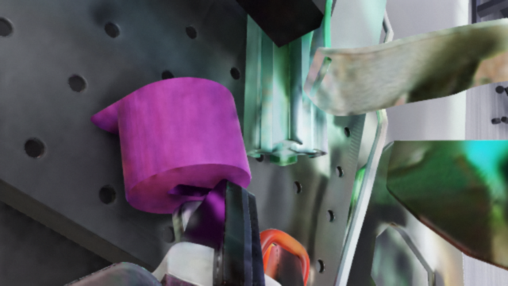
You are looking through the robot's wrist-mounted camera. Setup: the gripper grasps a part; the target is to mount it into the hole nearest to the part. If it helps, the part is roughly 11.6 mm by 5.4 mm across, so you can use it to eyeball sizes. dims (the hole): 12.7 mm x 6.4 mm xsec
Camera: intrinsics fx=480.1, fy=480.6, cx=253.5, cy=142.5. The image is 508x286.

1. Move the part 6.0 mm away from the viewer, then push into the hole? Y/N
No. That move goes the wrong way. Swing the part's back end 6° toward the viewer, pivoting on its leading end. Twist it 10° clockwise, as seen from its back end. Shift the part 6.0 mm toward the viewer. Then push it straight in.

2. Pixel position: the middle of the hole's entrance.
(190, 190)

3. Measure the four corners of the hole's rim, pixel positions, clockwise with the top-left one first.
(165, 193), (179, 183), (214, 188), (200, 197)

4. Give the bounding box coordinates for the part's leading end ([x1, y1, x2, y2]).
[171, 199, 210, 205]

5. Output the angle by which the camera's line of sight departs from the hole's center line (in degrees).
69°

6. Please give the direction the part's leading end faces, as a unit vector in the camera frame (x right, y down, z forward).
[-0.20, -0.92, 0.33]

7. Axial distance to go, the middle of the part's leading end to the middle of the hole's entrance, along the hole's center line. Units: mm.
1.2 mm

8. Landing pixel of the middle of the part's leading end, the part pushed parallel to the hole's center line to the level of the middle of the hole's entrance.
(190, 198)
